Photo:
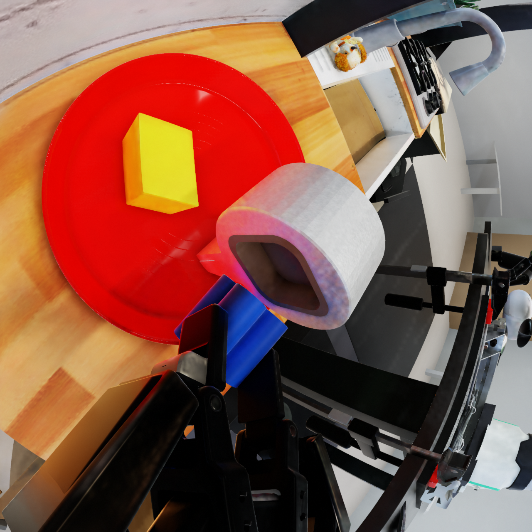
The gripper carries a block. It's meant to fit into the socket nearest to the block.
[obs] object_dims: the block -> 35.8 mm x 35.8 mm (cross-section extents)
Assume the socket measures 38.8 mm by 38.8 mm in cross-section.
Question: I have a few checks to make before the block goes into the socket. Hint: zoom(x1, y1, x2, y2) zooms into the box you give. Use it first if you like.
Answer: zoom(180, 240, 340, 400)
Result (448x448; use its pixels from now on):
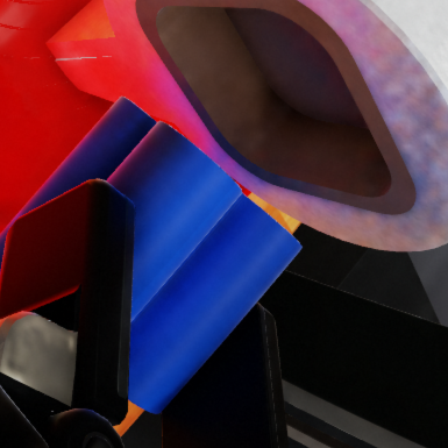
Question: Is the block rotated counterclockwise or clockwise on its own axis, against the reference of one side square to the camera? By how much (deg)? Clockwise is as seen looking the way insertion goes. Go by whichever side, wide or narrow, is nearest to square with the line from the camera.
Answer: clockwise, 32.9°
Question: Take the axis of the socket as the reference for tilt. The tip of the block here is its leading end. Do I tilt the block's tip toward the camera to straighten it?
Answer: No.
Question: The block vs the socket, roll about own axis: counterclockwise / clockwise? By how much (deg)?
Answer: counterclockwise, 3.8°
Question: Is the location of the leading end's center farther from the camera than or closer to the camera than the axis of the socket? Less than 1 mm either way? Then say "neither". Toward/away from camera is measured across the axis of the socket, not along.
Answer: farther
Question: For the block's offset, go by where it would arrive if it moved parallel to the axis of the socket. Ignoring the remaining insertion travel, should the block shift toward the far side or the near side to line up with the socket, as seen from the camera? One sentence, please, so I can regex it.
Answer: It should shift toward the near side.
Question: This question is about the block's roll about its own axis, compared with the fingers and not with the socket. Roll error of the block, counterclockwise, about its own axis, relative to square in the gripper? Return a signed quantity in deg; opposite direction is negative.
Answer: 4.2
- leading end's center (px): (209, 170)
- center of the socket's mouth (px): (268, 103)
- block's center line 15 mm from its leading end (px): (155, 234)
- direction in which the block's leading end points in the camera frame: [0.64, -0.74, 0.20]
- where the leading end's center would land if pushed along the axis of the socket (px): (234, 142)
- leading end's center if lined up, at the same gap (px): (241, 135)
